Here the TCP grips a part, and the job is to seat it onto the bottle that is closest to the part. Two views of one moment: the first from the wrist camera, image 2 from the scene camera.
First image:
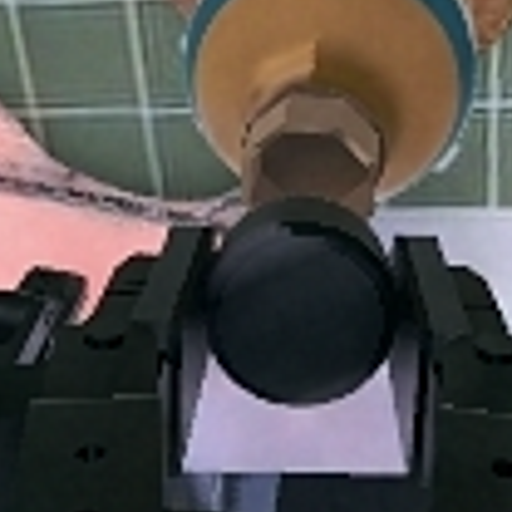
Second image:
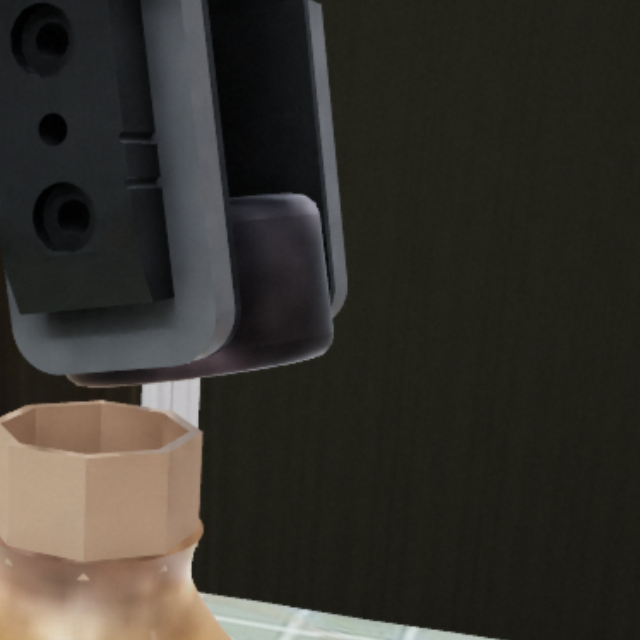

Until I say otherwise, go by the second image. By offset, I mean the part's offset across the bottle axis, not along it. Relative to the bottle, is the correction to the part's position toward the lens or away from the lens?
Away from the lens

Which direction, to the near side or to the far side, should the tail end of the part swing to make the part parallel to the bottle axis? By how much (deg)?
10° to the near side

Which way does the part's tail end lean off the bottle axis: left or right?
left

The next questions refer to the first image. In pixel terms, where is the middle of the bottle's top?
(307, 186)

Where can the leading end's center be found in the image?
(300, 277)

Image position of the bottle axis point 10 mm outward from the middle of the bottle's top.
(301, 217)

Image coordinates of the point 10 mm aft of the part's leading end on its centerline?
(300, 301)

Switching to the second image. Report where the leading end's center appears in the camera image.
(200, 370)

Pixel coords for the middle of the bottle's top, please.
(94, 426)

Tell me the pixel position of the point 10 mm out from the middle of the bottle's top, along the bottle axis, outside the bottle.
(97, 341)

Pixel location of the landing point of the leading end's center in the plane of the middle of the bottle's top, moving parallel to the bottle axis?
(196, 443)

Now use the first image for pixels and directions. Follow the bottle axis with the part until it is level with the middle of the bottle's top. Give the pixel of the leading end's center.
(305, 249)
